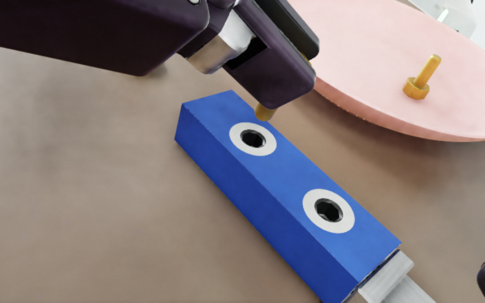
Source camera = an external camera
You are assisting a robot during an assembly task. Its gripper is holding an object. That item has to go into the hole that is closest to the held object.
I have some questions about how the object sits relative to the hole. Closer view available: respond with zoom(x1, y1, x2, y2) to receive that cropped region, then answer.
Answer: zoom(210, 90, 310, 190)
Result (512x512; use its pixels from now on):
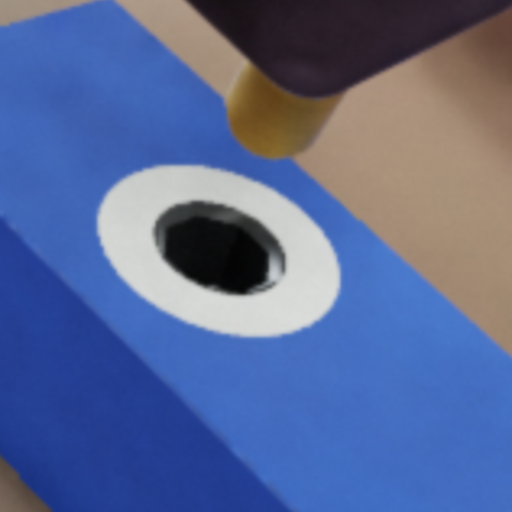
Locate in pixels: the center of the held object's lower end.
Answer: (263, 129)
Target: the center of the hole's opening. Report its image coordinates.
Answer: (220, 247)
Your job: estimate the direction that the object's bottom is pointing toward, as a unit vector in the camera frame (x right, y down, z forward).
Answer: [-0.33, 0.54, 0.77]
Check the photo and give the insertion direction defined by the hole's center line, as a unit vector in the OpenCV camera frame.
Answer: [-0.26, 0.71, 0.65]
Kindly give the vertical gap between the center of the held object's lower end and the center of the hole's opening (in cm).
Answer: 1.24
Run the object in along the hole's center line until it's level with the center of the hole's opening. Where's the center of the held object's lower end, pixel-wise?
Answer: (219, 244)
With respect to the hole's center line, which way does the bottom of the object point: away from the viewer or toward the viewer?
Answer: away
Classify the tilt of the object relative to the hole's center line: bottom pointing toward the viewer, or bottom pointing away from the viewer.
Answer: away
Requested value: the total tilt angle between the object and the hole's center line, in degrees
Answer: 13
